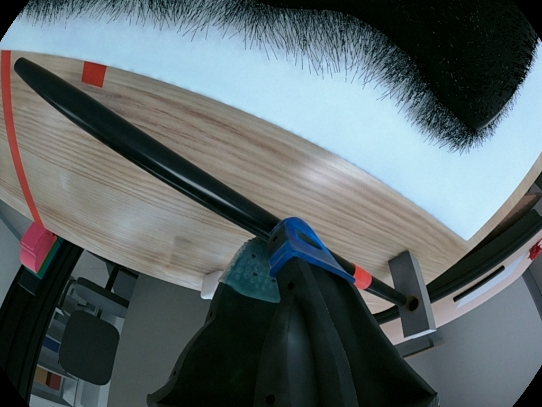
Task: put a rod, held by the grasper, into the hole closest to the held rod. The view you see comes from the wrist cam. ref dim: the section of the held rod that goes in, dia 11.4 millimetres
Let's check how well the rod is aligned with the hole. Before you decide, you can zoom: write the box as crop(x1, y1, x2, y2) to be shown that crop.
crop(350, 240, 450, 340)
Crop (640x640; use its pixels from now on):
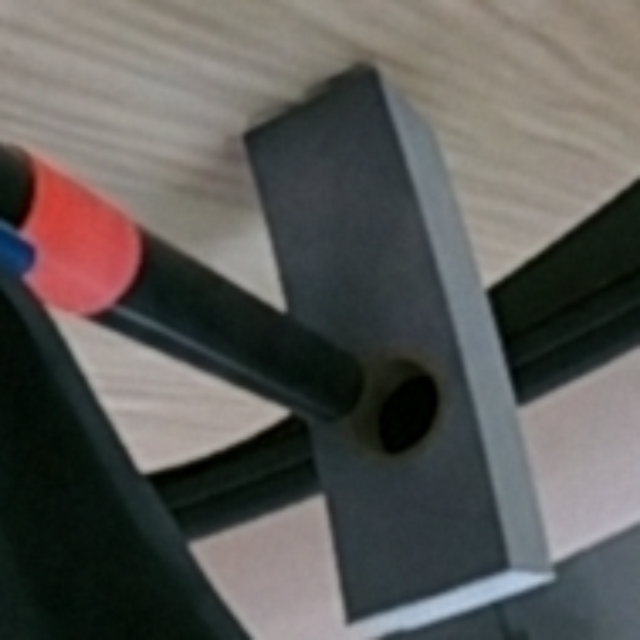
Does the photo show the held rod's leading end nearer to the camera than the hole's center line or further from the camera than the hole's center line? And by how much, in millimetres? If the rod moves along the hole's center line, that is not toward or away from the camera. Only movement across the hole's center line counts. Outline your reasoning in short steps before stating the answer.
Leading end at (332, 387), hole at (393, 406)
Gap along the axis ≈ 4.2 mm
Pushed straight in, it lands at (340, 391)
Its miss has a component of 53.9 px further from the camera
Scale that way ≈ 5.95 px/mm
Offset = 53.9 / 5.95 = 9.1 mm
Answer: 9.1 mm further
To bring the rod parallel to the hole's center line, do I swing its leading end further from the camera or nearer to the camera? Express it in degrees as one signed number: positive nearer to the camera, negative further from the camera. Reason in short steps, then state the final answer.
Leading end at (332, 387)
50 mm back along its center line: (201, 317)
If it were straight, that would be at (199, 322)
The difference has a component of 1.0 px further from the camera
At about 7.18 px/mm, that's 1.0 / 7.18 = 0.1 mm
Its tail end leans asin(0.1 / 50) = 0° that way
Answer: 0
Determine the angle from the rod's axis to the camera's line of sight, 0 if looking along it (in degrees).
21
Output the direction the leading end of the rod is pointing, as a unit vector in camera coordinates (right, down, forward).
[0.75, 0.49, 0.44]
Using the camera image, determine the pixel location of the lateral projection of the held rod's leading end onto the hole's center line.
(385, 402)
